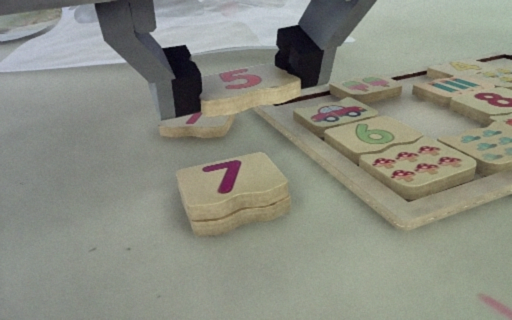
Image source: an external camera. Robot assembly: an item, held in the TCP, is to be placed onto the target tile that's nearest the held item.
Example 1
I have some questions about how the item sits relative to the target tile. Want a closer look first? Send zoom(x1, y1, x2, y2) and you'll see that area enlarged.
zoom(110, 50, 340, 280)
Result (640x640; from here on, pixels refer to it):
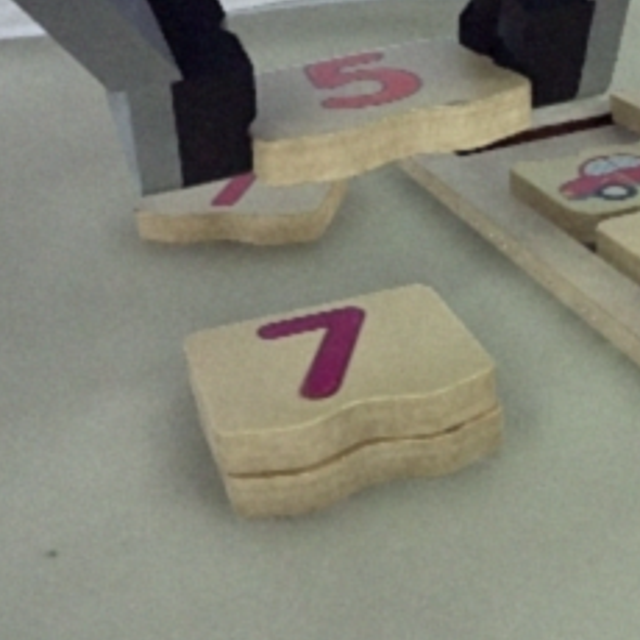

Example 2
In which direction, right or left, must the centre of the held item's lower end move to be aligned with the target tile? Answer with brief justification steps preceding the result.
Lower end at x=372, y=128, target tile at x=334, y=353
Gap along the axis ≈ 24.5 mm
Pushed straight on, it lands at x=386, y=295
Its miss has a component of 56.6 px right
Scale that way ≈ 7.46 px/mm
Offset = 56.6 / 7.46 = 7.6 mm
Final answer: Left

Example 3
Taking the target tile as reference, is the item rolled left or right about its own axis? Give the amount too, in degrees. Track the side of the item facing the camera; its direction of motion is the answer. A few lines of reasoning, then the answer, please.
Across its lower end, its midline runs from x=240, y=157 to x=494, y=101
Matched to the target tile, that would run from x=238, y=155 to x=497, y=102
So it's rolled about 3° right
Final answer: Right, 3°

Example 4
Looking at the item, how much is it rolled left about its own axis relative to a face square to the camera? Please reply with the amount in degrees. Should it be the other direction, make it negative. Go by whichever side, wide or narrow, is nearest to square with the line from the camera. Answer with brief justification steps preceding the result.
Across its lower end, its midline runs from x=240, y=157 to x=494, y=101
Square to the camera, that would run from x=236, y=142 to x=508, y=114
So it's rolled about 19° right
Final answer: -19

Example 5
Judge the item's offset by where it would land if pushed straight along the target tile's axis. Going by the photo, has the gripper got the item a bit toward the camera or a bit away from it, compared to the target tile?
A bit away from the camera, 14.9 mm.

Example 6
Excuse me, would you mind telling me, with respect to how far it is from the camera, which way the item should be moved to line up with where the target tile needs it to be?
Nearer the camera
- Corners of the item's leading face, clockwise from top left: x=213, y=124, x=451, y=74, x=545, y=132, x=272, y=196
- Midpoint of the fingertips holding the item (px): x=365, y=123
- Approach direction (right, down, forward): [0.07, 0.88, 0.47]
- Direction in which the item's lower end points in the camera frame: [0.08, 0.87, 0.49]
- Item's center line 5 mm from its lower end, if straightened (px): x=369, y=91
